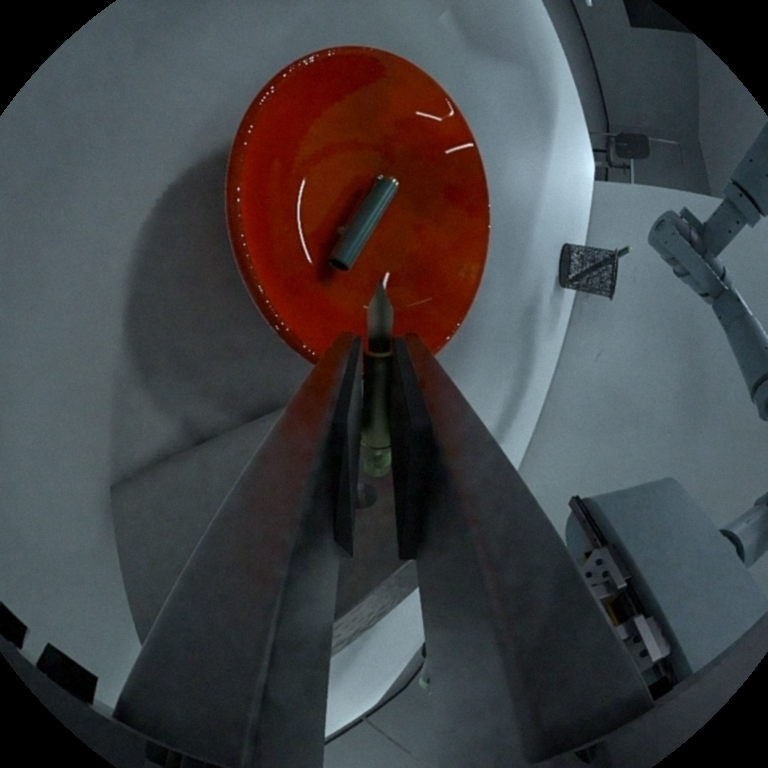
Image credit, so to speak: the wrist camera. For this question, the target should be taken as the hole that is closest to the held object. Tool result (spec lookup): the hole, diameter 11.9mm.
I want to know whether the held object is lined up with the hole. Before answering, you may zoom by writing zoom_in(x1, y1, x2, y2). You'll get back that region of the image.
zoom_in(290, 330, 480, 520)
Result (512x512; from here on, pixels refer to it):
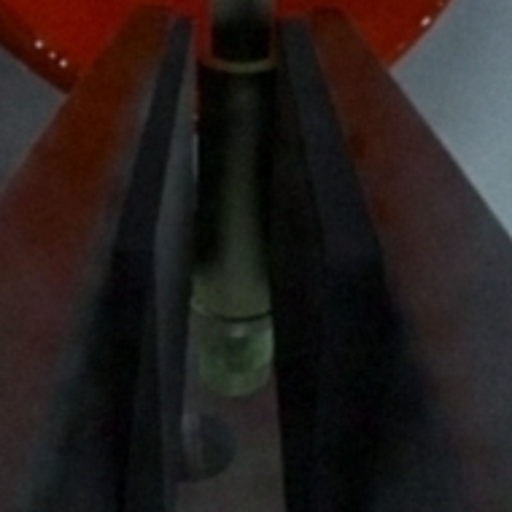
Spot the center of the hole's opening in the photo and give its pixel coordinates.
(189, 447)
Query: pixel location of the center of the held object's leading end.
(234, 374)
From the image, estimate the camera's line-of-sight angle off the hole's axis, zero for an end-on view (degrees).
44
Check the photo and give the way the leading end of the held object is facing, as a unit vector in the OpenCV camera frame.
[-0.03, 0.90, 0.44]
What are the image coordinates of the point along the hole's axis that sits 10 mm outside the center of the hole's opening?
(182, 389)
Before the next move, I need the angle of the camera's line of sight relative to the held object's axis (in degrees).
49
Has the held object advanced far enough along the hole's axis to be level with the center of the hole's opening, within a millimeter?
No
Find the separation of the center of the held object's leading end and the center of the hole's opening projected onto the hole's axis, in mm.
7.7
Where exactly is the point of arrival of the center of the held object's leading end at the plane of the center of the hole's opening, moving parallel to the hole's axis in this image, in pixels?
(237, 419)
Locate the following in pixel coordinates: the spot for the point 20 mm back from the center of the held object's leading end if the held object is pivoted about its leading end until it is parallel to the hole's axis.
(224, 238)
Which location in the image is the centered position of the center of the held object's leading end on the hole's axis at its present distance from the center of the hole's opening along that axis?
(184, 403)
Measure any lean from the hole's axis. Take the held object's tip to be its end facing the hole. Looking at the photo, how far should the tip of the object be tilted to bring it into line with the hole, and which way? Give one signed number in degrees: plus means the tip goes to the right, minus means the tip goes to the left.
4°
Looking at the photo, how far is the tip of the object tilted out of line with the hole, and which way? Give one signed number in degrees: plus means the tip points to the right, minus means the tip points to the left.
-4°
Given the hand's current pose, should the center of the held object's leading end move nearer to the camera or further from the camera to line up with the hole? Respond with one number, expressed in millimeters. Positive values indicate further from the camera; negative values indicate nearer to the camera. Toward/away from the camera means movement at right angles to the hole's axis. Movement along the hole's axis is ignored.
-4.2
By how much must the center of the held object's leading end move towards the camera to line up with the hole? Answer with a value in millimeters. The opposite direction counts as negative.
4.2
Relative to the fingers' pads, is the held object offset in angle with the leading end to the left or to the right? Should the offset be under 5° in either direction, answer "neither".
neither
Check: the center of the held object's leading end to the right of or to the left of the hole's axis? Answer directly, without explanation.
Right
